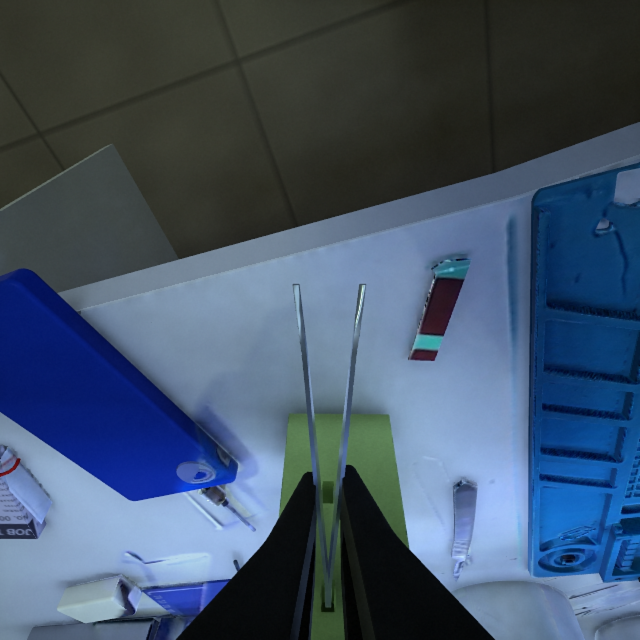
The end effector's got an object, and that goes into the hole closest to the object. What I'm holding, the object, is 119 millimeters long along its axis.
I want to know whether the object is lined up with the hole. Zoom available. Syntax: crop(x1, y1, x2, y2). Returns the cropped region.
crop(290, 540, 390, 640)
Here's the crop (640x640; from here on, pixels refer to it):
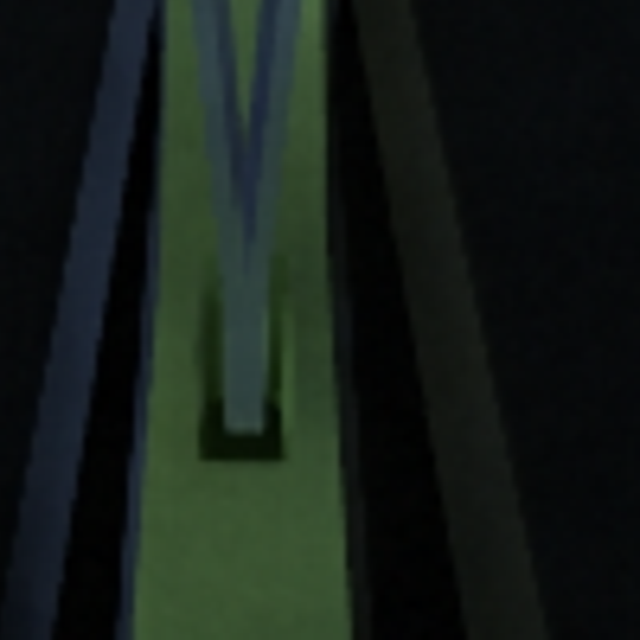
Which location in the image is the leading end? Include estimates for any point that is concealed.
[244, 382]
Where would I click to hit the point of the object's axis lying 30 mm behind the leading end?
[244, 79]
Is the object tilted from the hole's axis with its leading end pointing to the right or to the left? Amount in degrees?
right, 0.6°
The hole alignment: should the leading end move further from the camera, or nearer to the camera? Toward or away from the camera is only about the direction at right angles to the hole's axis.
further
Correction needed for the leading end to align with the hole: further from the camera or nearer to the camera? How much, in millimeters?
further, 1.6 mm
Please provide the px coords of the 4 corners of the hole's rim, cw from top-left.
[196, 252], [293, 253], [296, 462], [193, 461]
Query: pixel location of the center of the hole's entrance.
[244, 354]
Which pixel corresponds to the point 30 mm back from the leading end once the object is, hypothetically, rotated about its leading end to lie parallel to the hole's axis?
[249, 136]
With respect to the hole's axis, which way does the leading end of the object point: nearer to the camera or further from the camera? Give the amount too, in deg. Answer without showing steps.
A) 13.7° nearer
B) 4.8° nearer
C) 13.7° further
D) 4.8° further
B
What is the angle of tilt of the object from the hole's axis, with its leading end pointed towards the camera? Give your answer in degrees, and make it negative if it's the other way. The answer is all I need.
4.8
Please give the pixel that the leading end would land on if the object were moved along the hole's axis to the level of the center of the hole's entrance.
[244, 388]
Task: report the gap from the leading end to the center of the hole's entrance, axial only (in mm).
0.9 mm
